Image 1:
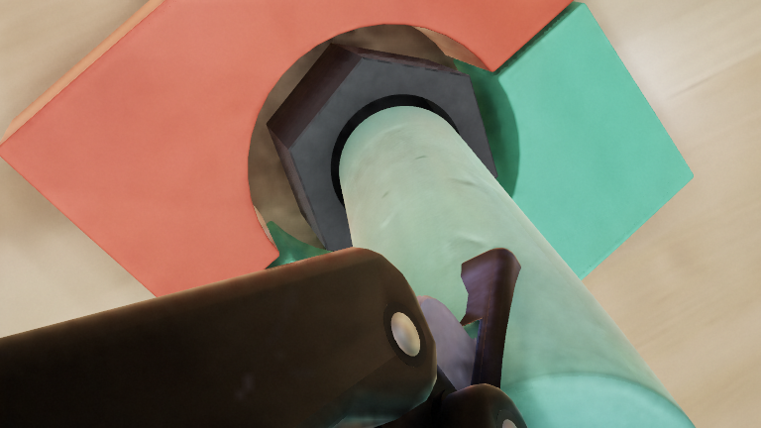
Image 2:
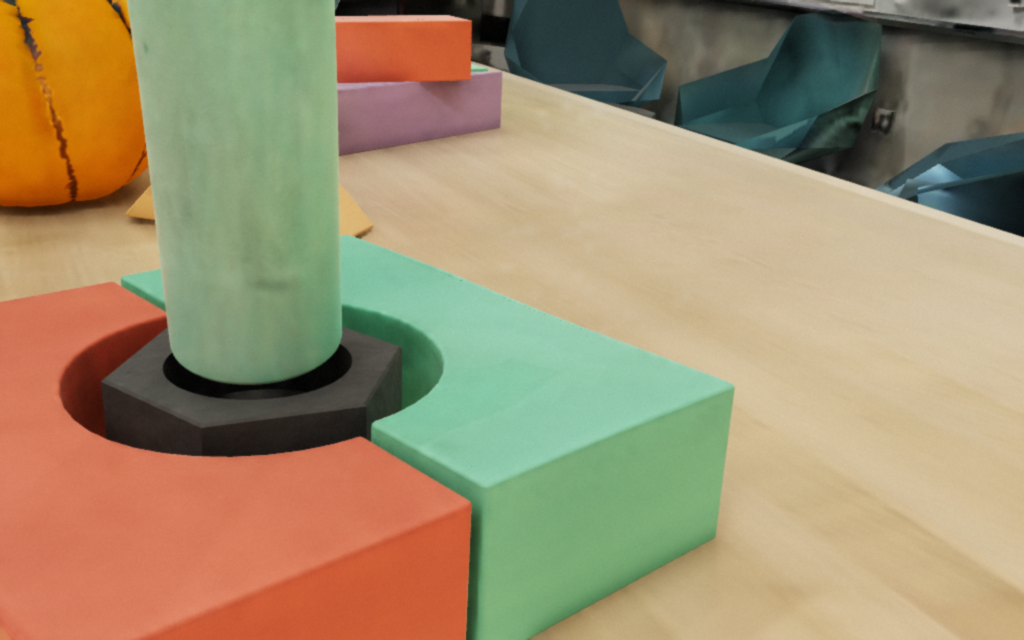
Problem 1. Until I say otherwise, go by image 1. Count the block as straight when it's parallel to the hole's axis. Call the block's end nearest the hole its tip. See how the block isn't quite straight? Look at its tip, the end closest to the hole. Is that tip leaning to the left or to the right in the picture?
Right
